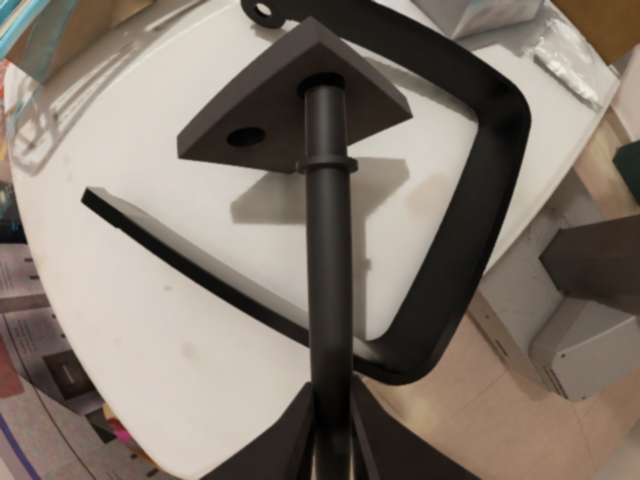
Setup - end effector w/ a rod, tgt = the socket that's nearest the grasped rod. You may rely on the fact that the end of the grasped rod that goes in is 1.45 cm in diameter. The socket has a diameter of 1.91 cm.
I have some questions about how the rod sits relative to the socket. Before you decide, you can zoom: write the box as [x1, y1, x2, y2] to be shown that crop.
[240, 60, 420, 240]
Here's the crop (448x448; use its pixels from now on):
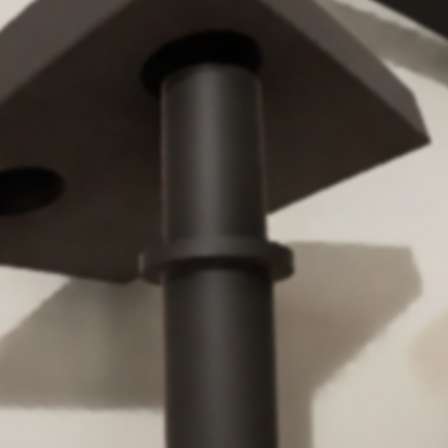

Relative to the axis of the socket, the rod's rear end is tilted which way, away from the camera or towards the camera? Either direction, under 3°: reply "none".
away

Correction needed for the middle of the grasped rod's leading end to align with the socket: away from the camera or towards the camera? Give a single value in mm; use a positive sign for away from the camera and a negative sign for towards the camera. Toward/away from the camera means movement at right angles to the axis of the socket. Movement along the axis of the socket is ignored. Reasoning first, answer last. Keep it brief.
Leading end at (211, 86), socket at (202, 68)
Gap along the axis ≈ 4.2 mm
Pushed straight in, it lands at (205, 65)
Its miss has a component of 2.8 px towards the camera
Scale that way ≈ 3.59 px/mm
Offset = 2.8 / 3.59 = 0.8 mm
Final answer: +0.8

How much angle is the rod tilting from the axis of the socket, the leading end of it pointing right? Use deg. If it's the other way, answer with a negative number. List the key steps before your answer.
Leading end at (211, 86)
30 mm back along its center line: (217, 277)
If it were straight, that would be at (258, 267)
The difference has a component of 42.6 px left
At about 7.27 px/mm, that's 42.6 / 7.27 = 5.9 mm
Its rear end leans asin(5.9 / 30) = 11° that way, so its leading end points right
Final answer: +11

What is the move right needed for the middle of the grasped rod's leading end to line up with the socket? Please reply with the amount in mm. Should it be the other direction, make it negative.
-0.5

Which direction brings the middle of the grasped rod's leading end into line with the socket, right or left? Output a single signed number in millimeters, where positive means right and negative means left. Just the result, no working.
-0.5
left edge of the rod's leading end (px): (162, 90)
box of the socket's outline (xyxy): [140, 29, 263, 102]
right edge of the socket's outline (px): (263, 54)
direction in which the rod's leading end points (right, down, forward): [-0.03, -1.00, -0.01]
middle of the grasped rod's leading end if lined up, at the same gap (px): (208, 90)
